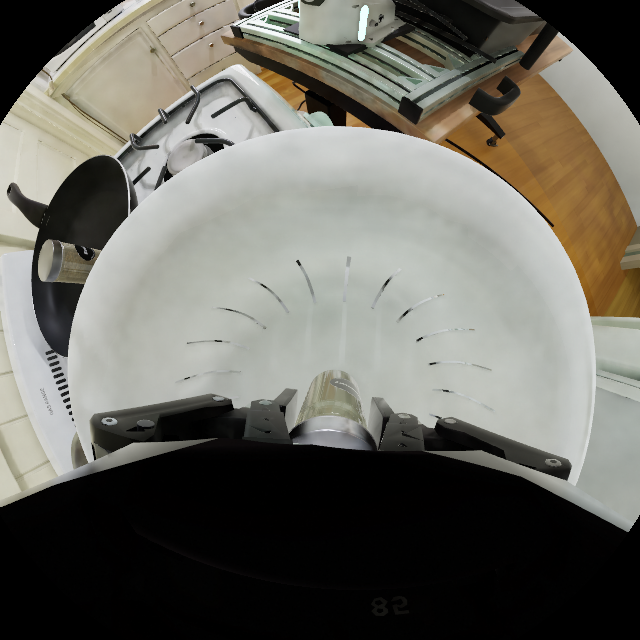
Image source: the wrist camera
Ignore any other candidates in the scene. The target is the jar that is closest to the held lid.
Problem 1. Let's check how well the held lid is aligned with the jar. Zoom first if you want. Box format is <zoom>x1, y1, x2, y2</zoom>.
<zoom>260, 380, 430, 550</zoom>
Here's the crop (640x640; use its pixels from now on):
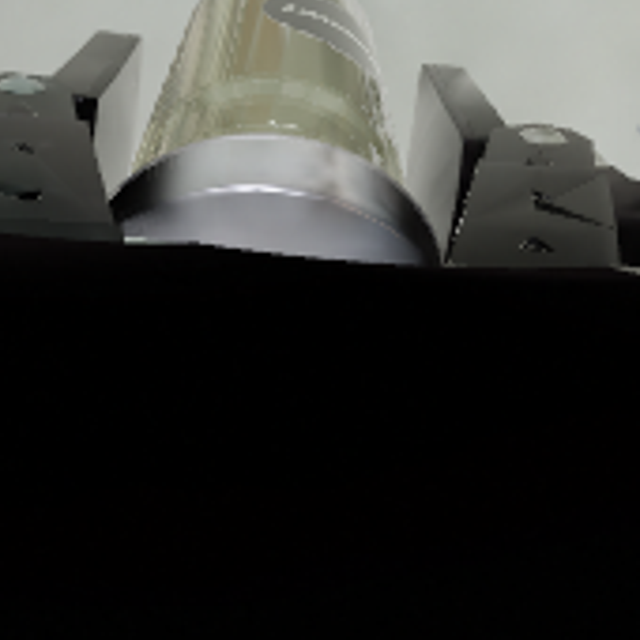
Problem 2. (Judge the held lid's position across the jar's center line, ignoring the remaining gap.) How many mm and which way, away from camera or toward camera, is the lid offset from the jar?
4.5 mm toward the camera.
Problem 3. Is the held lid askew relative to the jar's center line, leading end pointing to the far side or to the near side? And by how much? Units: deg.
near side, 0.6°
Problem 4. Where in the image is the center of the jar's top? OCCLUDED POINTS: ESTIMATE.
(262,244)
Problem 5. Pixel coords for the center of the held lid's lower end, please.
(260,290)
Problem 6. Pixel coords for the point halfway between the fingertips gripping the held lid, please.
(275,114)
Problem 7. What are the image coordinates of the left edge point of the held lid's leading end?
(80,272)
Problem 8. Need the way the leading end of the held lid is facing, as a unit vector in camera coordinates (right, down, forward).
[0.06, -0.06, 1.00]
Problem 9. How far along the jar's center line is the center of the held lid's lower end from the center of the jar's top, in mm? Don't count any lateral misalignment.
19.1 mm
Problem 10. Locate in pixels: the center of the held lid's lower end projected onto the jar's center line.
(256,318)
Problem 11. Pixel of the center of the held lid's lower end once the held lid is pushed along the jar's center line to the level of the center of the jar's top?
(267,218)
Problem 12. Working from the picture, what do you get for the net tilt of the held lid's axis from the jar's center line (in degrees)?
1.0°
